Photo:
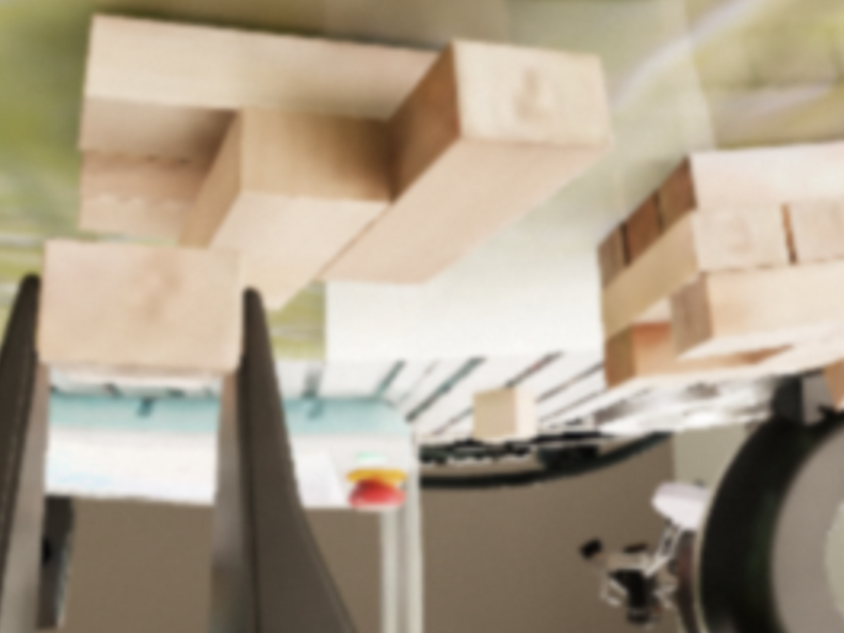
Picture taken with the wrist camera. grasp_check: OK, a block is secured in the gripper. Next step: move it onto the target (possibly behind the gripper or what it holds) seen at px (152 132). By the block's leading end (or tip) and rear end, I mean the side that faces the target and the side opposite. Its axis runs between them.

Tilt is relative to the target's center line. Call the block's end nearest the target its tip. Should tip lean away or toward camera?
away

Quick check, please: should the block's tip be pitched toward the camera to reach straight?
No
